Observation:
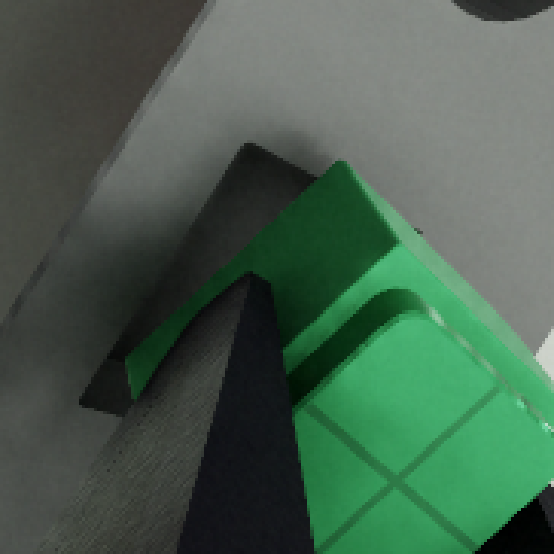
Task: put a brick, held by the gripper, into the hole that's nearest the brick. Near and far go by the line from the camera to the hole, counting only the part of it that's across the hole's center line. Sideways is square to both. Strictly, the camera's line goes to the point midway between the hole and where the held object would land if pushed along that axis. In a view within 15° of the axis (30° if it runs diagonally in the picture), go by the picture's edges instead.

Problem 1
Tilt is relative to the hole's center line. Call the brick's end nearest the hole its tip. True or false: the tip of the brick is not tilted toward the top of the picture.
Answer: False

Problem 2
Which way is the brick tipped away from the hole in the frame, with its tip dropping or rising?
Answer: rising

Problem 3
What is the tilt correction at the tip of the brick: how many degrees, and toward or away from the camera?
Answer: 17.5° toward the camera

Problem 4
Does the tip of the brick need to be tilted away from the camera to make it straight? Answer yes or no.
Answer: no

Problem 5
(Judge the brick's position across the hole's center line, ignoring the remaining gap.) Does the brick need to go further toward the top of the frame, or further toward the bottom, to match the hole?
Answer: Further toward the bottom

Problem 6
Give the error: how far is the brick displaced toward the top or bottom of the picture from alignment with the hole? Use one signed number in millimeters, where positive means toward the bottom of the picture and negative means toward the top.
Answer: -2.3 mm

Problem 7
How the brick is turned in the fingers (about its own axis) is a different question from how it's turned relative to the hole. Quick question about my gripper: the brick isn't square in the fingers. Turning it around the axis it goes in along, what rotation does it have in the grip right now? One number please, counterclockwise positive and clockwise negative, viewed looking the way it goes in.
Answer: -10.4°

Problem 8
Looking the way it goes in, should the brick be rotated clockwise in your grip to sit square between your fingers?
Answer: No

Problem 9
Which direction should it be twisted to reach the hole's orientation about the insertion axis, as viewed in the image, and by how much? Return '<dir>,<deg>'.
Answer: counterclockwise,11.3
